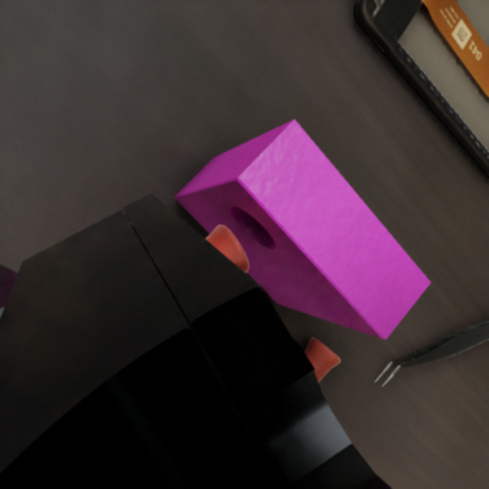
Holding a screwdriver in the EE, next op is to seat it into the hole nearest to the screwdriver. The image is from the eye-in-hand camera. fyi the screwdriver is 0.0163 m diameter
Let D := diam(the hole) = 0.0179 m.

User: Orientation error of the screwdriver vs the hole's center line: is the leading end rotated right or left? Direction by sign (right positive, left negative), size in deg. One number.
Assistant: 16
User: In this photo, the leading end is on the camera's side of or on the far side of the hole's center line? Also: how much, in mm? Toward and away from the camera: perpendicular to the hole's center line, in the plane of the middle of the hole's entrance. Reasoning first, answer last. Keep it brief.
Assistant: Leading end at (235, 247), hole at (252, 228)
Gap along the axis ≈ 7.1 mm
Pushed straight in, it lands at (250, 230)
Its miss has a component of 3.0 px away from the camera
Scale that way ≈ 0.86 px/mm
Offset = 3.0 / 0.86 = 3.5 mm
Answer: far side, 3.5 mm
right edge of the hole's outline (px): (275, 249)
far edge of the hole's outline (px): (247, 233)
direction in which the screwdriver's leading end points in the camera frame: [0.83, -0.50, 0.24]
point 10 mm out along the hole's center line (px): (229, 252)
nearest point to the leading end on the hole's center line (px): (236, 245)
